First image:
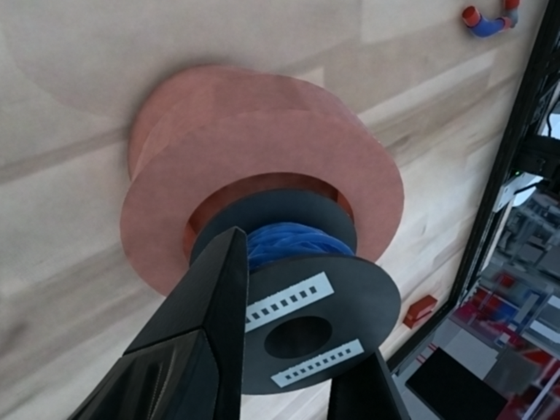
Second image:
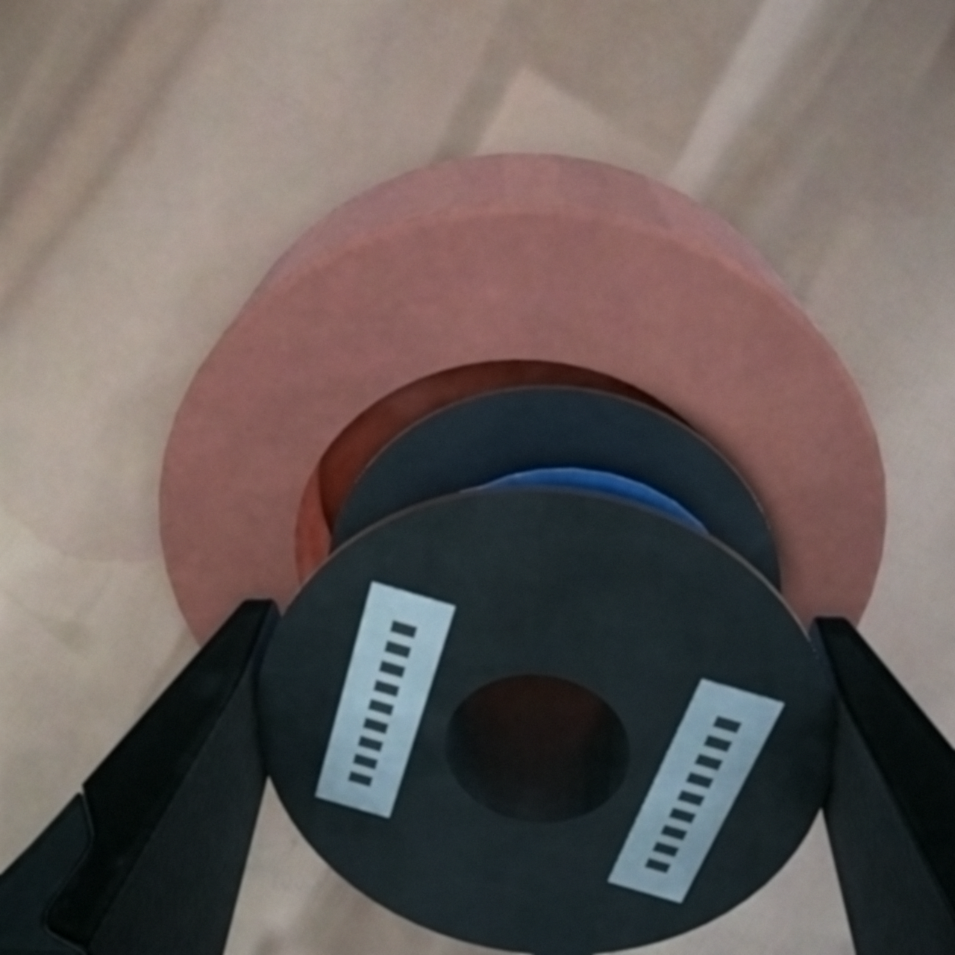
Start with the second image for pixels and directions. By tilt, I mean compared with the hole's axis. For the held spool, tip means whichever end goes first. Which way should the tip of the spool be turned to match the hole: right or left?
Left
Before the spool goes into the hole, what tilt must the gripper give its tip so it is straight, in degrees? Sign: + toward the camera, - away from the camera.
+6°
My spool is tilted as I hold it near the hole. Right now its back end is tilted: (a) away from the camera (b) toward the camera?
b
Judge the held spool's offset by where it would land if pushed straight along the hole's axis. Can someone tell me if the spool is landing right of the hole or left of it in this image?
It's landing right of it.
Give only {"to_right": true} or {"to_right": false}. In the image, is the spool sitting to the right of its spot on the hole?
{"to_right": true}
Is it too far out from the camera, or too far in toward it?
Too far out from the camera, 2.5 mm.
